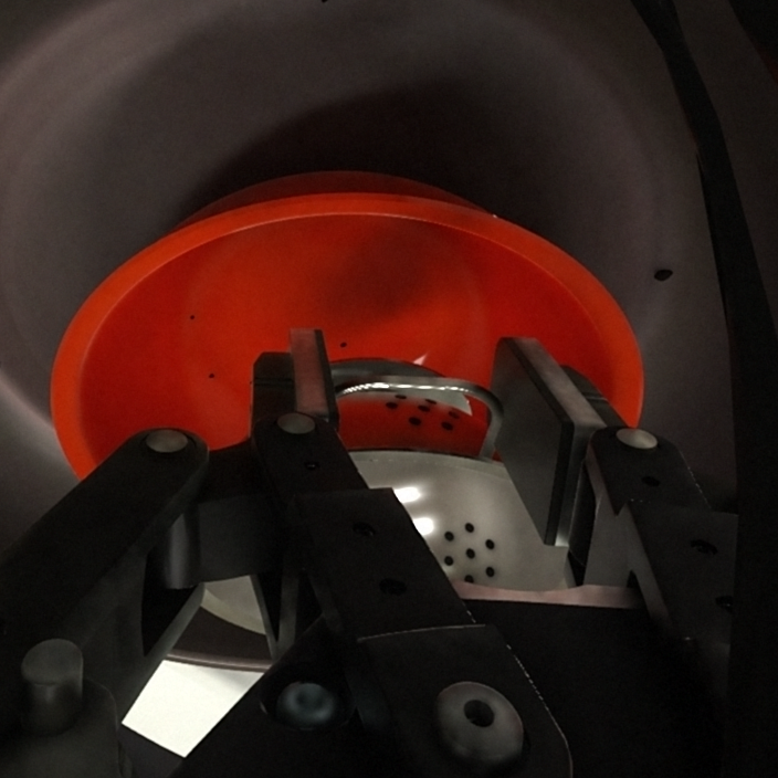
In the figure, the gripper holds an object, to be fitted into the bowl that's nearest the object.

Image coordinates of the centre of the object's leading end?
(363, 422)
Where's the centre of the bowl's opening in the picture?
(337, 432)
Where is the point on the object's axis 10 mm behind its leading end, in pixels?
(366, 454)
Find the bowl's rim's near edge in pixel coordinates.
(315, 211)
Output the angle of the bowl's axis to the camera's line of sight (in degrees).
51
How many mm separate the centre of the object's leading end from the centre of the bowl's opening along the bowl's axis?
3.4 mm
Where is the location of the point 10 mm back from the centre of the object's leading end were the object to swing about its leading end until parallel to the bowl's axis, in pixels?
(367, 452)
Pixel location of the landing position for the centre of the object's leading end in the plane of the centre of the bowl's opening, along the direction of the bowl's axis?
(362, 412)
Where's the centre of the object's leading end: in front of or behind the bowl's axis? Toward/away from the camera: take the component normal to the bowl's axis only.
In front
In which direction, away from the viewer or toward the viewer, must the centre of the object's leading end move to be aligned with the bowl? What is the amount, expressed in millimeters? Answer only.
7.8 mm away
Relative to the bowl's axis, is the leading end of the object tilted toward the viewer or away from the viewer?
Toward
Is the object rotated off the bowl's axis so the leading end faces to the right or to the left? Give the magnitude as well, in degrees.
1° right
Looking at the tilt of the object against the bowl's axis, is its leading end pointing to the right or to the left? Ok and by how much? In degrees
1° right
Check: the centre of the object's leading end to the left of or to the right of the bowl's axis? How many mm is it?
7.3 mm right
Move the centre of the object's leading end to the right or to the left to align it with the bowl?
Left
